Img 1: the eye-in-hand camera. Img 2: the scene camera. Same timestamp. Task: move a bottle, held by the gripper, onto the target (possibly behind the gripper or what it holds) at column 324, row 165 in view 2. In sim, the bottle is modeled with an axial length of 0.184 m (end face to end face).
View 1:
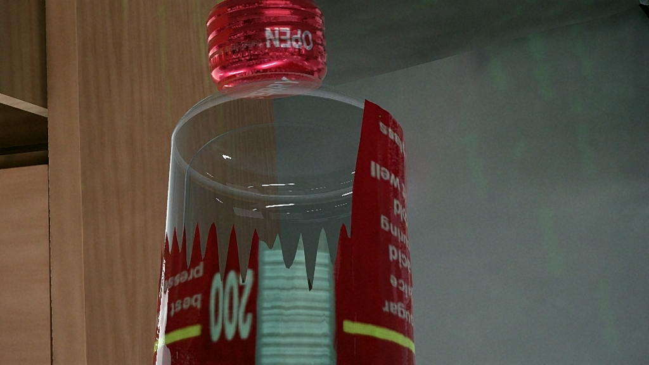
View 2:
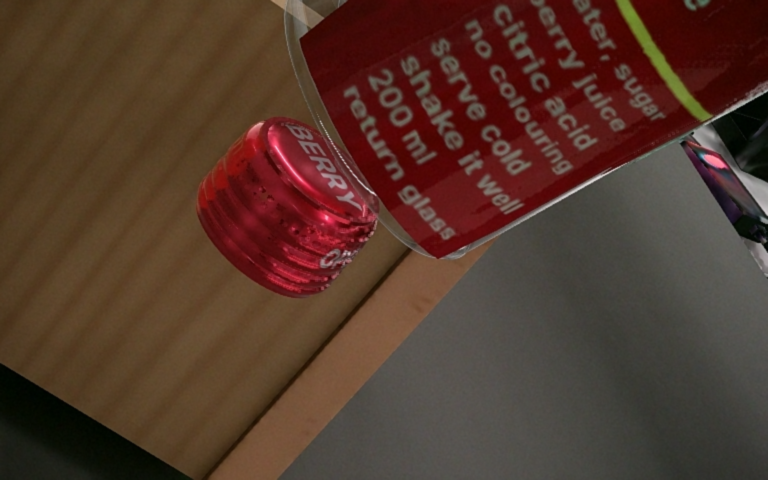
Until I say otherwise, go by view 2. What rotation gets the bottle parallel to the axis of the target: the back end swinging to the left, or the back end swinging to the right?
Left
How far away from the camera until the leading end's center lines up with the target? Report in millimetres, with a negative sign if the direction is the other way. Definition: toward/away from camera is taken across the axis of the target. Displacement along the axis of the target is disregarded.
3.7
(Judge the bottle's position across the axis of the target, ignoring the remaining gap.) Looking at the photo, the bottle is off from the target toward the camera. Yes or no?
Yes
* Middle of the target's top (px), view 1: [270, 90]
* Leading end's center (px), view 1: [288, 135]
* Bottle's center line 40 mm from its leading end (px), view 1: [285, 299]
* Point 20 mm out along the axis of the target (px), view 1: [275, 173]
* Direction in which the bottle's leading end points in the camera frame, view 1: [-0.01, -0.90, 0.44]
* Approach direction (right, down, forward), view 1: [-0.07, -0.99, 0.11]
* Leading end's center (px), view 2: [361, 126]
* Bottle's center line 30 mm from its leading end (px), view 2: [517, 40]
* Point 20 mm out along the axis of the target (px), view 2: [397, 81]
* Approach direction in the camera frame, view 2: [-0.61, 0.68, 0.40]
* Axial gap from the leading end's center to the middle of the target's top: 11.2 mm
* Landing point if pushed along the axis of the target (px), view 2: [320, 173]
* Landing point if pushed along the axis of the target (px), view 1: [285, 88]
